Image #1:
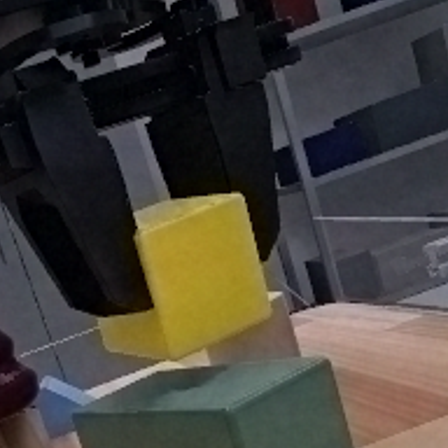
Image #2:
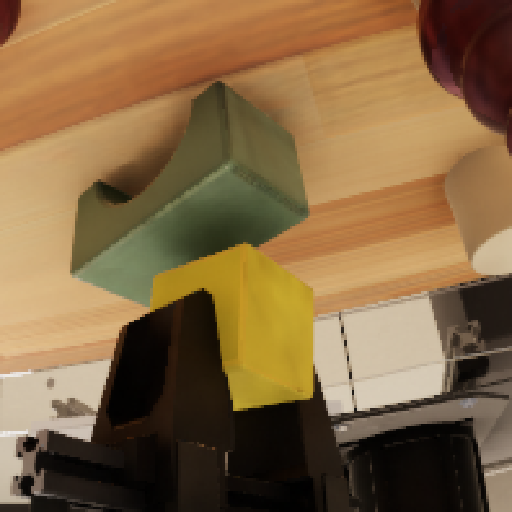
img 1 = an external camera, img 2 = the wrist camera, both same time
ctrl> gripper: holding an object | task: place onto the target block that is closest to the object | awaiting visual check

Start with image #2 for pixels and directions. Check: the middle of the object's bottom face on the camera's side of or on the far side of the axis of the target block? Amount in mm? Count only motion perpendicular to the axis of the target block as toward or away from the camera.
2.2 mm to the far side
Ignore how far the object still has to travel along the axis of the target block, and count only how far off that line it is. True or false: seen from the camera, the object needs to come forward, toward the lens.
True
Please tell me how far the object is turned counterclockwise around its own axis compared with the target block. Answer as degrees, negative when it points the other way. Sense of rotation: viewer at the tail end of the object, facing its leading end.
-5
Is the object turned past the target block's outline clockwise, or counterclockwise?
clockwise
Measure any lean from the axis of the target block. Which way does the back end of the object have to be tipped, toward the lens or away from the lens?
Toward the lens
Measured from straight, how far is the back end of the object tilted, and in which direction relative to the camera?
4°, away from the camera
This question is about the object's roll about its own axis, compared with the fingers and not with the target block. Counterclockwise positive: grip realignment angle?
+2°
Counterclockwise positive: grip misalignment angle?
-2°
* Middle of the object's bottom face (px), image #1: (187, 335)
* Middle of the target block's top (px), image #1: (186, 384)
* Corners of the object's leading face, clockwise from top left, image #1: (105, 353), (199, 310), (275, 316), (172, 364)
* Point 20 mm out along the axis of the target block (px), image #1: (158, 299)
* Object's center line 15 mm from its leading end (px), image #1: (171, 273)
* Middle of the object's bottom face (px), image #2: (234, 281)
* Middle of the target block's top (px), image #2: (182, 250)
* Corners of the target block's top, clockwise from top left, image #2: (67, 278), (228, 162), (313, 218), (150, 311)
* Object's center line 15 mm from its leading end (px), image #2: (232, 337)
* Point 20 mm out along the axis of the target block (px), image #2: (184, 320)
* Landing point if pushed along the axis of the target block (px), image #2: (232, 252)
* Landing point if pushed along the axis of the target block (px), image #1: (198, 370)
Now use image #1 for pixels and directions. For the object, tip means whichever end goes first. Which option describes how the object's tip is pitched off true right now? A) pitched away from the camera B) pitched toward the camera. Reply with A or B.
A
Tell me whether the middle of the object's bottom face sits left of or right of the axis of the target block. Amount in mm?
3.8 mm right
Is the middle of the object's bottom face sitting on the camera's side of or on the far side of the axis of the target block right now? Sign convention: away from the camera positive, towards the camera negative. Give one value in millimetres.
+12.4
